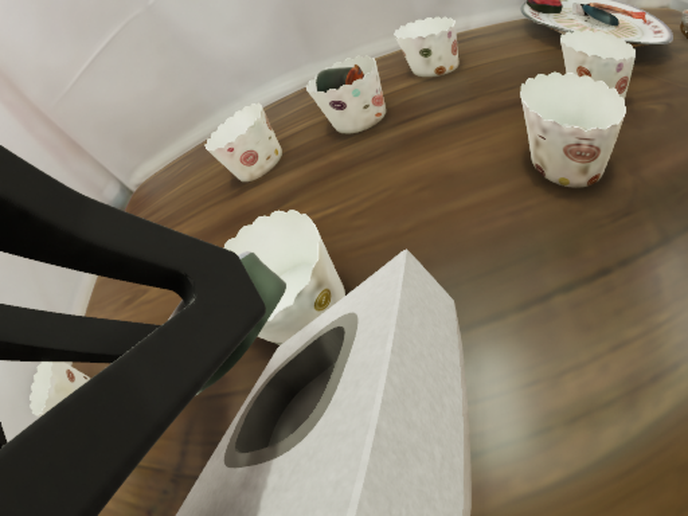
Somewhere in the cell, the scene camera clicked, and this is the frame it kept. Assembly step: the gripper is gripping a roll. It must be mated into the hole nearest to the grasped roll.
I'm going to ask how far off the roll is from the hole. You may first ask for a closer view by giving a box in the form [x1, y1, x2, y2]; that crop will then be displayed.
[150, 230, 410, 490]
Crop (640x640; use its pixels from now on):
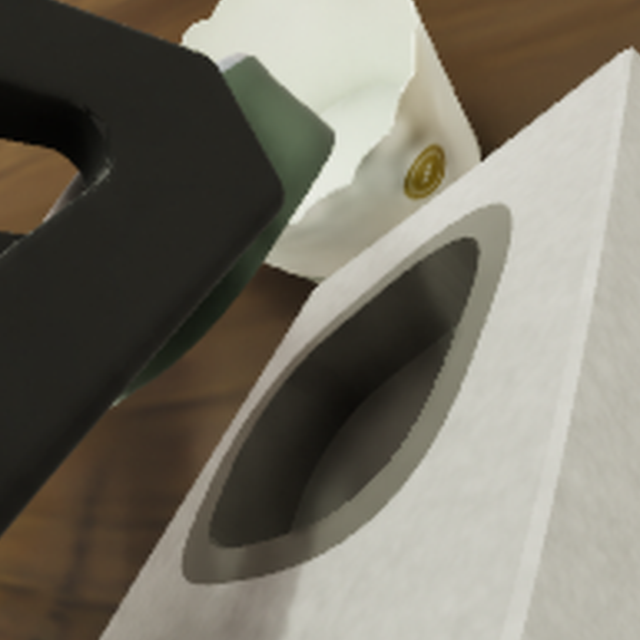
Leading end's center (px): (214, 276)
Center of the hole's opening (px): (339, 393)
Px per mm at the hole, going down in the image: 9.9
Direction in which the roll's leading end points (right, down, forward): [0.69, 0.69, 0.20]
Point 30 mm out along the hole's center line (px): (107, 186)
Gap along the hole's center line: 17 mm
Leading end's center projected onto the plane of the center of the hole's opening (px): (340, 385)
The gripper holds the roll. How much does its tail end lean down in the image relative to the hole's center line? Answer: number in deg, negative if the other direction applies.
1
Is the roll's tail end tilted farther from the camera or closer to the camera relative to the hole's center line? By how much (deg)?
Closer, 3 degrees
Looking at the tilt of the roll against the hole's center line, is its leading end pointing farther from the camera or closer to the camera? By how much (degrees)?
Farther, 3 degrees
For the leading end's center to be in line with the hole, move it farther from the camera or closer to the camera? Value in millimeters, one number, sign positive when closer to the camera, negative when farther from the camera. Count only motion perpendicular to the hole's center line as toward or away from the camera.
1
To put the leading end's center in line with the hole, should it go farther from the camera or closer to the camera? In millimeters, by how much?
Closer, 1 mm
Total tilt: 3 degrees
